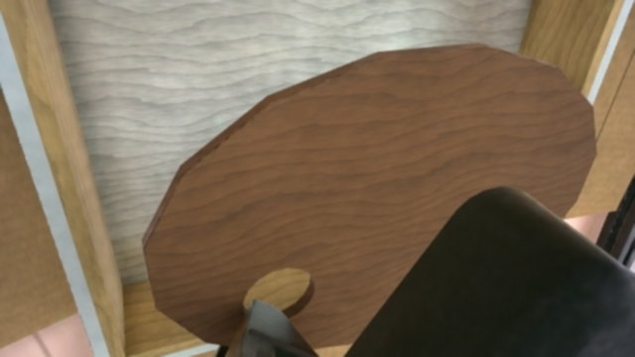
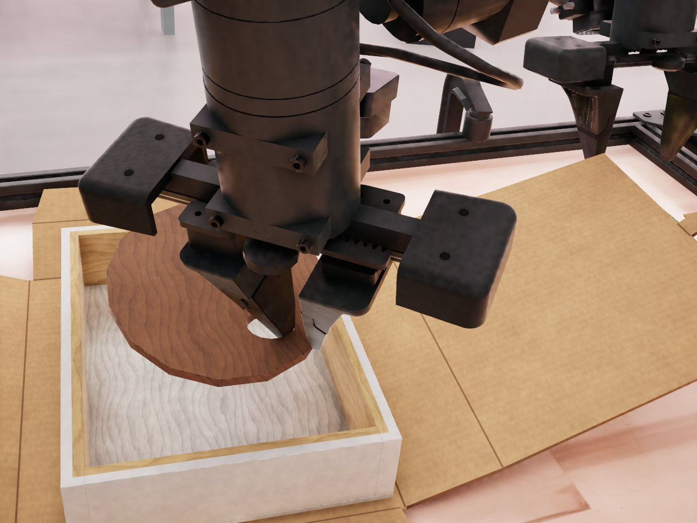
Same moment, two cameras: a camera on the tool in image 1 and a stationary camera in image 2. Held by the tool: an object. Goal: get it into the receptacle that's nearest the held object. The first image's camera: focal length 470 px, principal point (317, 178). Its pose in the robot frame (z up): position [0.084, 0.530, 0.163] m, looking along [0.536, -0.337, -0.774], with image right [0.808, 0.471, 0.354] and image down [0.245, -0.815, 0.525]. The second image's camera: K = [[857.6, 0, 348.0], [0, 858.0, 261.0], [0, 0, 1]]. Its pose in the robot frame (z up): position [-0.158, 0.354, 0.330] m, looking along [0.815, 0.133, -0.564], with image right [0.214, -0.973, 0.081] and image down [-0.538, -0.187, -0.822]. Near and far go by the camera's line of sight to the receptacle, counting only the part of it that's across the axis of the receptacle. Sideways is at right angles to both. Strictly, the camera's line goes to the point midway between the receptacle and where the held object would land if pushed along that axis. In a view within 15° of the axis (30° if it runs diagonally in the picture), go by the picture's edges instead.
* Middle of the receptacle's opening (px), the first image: (366, 169)
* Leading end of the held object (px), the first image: (399, 213)
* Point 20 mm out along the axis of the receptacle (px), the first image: (393, 200)
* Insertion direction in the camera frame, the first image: [-0.35, -0.52, 0.77]
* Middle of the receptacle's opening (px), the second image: (209, 319)
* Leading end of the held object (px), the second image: (218, 284)
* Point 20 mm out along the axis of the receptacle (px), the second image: (208, 289)
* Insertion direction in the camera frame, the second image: [-0.08, 0.82, 0.56]
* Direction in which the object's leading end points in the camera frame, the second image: [-0.08, 0.83, 0.55]
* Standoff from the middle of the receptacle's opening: 20.8 mm
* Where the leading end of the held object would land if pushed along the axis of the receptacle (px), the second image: (218, 314)
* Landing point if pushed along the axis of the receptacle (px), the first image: (372, 180)
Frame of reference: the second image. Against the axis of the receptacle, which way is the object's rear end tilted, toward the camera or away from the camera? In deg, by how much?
Away, 1.3°
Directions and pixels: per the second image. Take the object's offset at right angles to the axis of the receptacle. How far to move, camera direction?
3.6 mm toward the camera.
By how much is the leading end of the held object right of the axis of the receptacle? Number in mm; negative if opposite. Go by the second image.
5.0
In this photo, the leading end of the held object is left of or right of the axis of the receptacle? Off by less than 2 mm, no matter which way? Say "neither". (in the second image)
Right
